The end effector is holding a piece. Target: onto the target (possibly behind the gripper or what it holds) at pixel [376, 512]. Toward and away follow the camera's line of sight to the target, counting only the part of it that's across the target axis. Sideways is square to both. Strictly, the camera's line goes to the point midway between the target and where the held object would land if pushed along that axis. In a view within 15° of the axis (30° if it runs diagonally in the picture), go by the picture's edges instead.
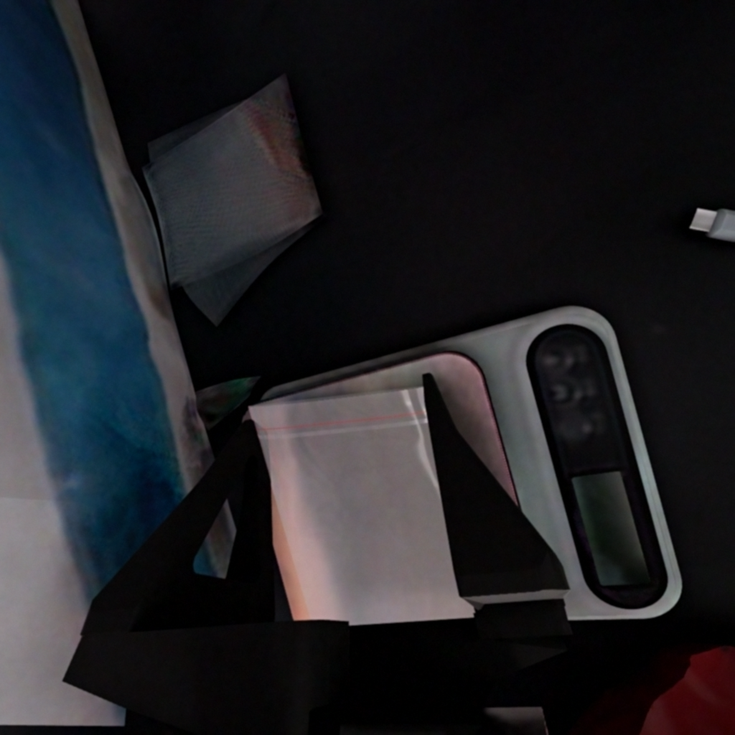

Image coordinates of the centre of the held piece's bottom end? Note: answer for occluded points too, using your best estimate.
(367, 517)
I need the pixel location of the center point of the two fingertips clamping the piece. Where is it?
(336, 404)
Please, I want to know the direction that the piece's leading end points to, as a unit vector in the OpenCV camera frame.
[0.23, -0.11, 0.97]
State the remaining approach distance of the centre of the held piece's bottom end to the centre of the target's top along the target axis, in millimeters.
15.6 mm
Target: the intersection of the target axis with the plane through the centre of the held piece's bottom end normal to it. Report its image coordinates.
(365, 529)
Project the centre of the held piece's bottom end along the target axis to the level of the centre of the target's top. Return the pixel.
(377, 501)
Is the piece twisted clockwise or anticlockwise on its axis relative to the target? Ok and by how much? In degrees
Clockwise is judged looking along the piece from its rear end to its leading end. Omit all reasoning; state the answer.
Clockwise, 1°
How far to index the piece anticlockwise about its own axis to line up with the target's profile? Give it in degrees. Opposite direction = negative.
1
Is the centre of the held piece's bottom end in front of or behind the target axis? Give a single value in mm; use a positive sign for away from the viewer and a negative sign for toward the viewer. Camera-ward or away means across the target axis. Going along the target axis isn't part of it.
-4.9
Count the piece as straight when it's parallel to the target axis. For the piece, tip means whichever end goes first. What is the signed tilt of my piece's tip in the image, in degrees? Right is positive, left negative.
-4°
